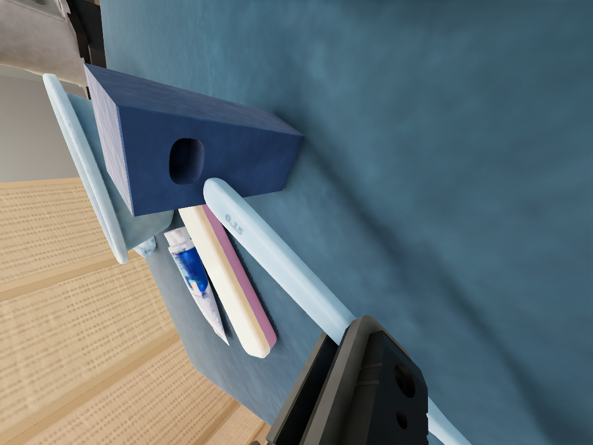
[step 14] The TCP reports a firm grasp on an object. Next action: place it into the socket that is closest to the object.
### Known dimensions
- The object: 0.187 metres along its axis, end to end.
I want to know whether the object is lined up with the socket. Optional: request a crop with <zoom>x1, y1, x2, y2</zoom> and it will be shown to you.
<zoom>90, 100, 280, 290</zoom>
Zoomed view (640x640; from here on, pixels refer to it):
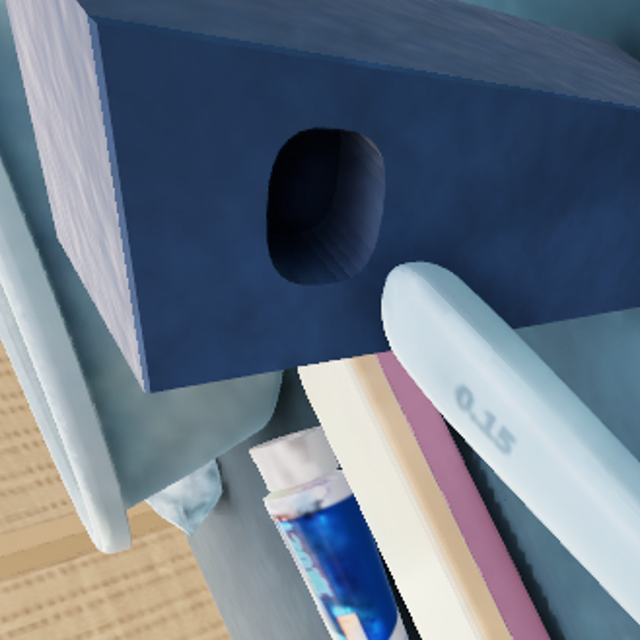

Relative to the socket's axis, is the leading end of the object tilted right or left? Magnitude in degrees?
1° left

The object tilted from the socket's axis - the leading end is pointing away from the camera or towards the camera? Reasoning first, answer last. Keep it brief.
Leading end at (391, 278)
30 mm back along its center line: (548, 450)
If it were straight, that would be at (529, 437)
The difference has a component of 28.2 px away from the camera
At about 4.2 px/mm, that's 28.2 / 4.2 = 6.7 mm
Its tail end leans asin(6.7 / 30) = 13° that way, so its leading end points towards the camera
Answer: towards

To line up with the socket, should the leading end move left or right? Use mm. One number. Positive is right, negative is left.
-0.6

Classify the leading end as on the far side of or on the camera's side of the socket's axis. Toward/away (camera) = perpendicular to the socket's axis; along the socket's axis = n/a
far side

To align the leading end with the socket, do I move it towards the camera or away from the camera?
towards
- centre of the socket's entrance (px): (328, 212)
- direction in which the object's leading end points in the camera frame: [-0.69, -0.71, 0.14]
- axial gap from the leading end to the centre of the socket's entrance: 4.3 mm
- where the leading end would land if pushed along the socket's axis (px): (375, 259)
